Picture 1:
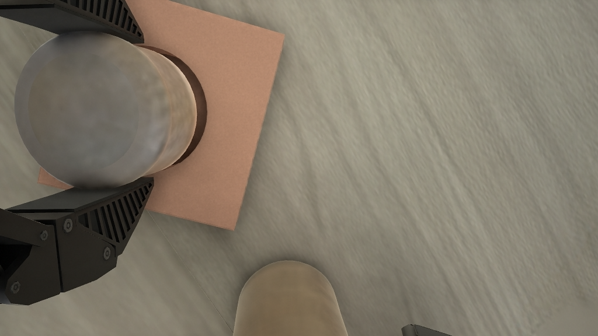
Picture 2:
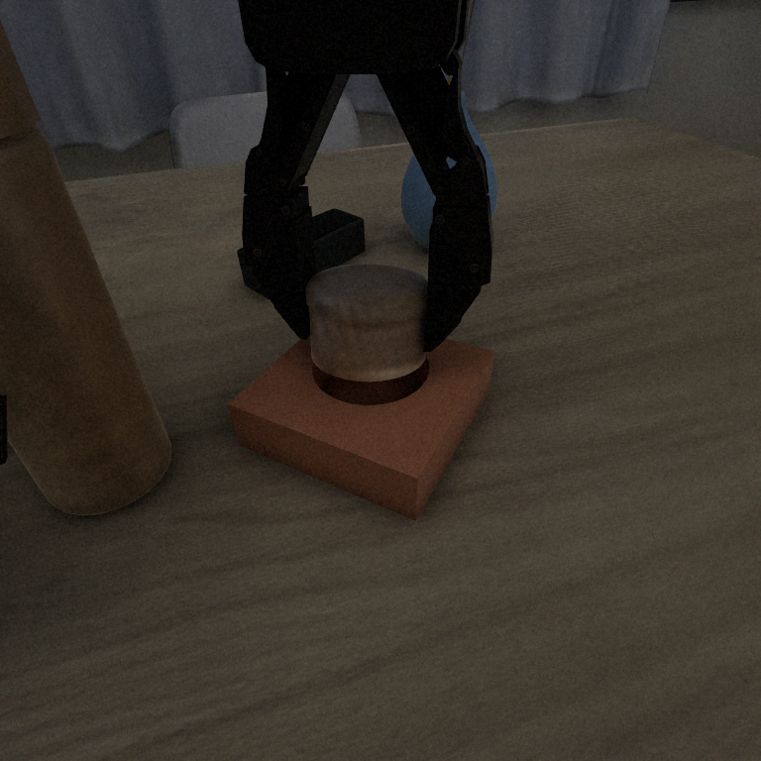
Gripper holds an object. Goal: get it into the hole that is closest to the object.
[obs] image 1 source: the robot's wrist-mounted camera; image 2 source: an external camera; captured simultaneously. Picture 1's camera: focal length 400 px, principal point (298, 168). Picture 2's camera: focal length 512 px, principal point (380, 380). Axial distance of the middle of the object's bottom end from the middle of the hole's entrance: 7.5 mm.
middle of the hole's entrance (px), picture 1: (143, 110)
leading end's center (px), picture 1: (136, 112)
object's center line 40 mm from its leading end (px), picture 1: (88, 112)
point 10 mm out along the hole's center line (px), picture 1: (136, 110)
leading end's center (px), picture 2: (368, 354)
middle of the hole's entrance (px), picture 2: (370, 365)
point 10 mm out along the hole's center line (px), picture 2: (370, 351)
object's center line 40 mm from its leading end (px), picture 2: (368, 286)
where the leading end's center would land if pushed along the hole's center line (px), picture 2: (369, 364)
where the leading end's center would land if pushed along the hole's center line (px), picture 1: (141, 112)

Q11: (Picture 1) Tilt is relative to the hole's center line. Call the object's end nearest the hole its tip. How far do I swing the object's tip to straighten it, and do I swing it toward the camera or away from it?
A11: 9°, away from the camera

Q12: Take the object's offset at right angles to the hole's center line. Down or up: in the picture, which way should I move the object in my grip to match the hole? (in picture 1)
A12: up

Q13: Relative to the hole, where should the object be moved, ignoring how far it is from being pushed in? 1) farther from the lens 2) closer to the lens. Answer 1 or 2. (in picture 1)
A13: 2
